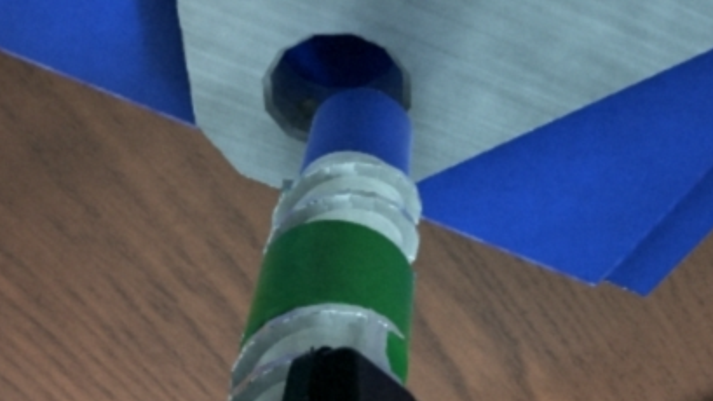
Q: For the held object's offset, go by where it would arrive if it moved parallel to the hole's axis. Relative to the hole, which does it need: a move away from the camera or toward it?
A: toward
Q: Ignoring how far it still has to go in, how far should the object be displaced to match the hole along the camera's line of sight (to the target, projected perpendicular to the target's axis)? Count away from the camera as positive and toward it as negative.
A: -4 mm
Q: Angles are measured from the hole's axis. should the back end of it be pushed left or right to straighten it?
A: right
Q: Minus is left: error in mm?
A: 4 mm
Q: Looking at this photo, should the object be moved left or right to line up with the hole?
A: It should be moved left.
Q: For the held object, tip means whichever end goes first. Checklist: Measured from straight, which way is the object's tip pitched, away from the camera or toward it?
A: The tip is pitched 7° away from the camera.
